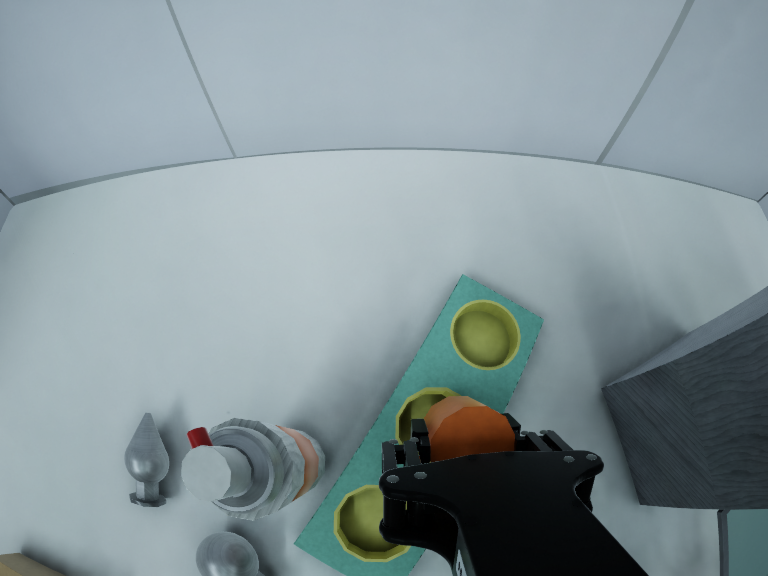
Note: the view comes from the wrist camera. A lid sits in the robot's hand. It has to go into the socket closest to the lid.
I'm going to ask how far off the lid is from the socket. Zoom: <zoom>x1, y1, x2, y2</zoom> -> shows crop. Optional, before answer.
<zoom>360, 310, 570, 520</zoom>
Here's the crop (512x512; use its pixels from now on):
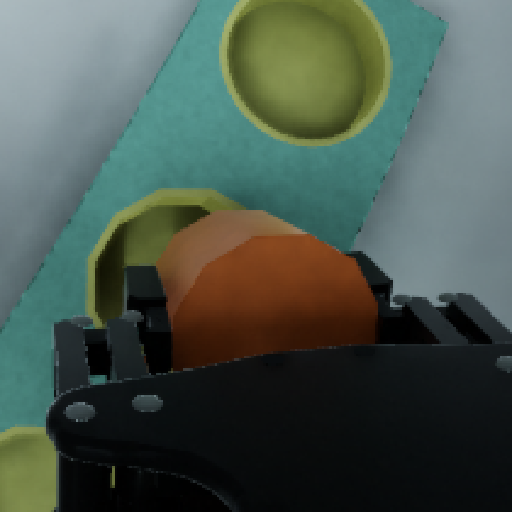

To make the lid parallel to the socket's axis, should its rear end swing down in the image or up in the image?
Up

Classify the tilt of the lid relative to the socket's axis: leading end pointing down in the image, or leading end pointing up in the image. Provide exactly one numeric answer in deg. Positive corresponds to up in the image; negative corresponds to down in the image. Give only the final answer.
16

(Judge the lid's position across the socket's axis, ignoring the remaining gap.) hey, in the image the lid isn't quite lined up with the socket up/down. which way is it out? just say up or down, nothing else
down

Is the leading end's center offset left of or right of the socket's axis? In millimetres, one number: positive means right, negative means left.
10.4

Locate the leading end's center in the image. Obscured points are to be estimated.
(235, 294)

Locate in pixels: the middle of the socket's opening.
(187, 285)

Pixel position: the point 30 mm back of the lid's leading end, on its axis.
(265, 325)

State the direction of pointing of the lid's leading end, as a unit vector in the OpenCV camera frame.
[-0.01, 0.17, 0.99]

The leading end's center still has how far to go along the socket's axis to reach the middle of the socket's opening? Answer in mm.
Can't tell exactly when looking along the axis: probably 1 to 24 mm. A side view would settle it.

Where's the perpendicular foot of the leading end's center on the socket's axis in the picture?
(192, 284)

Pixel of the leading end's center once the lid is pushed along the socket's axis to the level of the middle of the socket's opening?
(228, 296)

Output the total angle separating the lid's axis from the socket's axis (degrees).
16°
